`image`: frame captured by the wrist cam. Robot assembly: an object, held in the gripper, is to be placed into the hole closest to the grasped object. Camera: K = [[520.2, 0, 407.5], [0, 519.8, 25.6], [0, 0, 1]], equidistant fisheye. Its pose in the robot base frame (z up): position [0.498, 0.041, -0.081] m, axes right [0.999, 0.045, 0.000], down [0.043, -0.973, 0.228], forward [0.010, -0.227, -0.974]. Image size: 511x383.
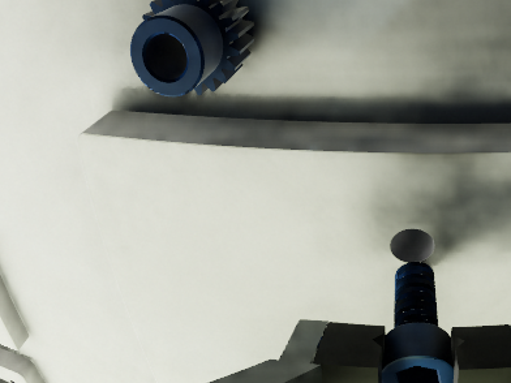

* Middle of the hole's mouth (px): [412, 246]
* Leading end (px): [414, 274]
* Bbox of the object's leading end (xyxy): [394, 259, 434, 288]
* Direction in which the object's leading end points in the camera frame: [-0.01, -0.23, 0.97]
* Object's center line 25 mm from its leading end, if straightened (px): [415, 365]
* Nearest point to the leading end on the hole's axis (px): [412, 259]
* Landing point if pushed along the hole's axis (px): [414, 261]
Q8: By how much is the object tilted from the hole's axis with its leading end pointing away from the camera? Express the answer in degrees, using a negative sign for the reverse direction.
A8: 0
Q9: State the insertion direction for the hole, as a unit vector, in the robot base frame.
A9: [0.00, 0.00, -1.00]
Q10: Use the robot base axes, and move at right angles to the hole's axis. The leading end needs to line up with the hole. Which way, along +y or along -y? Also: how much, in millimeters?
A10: +y, 4.2 mm
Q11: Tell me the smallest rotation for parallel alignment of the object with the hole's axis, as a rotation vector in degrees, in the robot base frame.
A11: [0, -1, 0]
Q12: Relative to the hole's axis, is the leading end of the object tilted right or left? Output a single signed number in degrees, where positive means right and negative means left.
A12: -1
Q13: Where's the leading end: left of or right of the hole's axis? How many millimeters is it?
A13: Right, 0.3 mm
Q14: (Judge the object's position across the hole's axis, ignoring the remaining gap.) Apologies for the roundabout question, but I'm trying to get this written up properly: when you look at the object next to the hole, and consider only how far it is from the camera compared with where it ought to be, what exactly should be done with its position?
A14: Move it closer to the camera
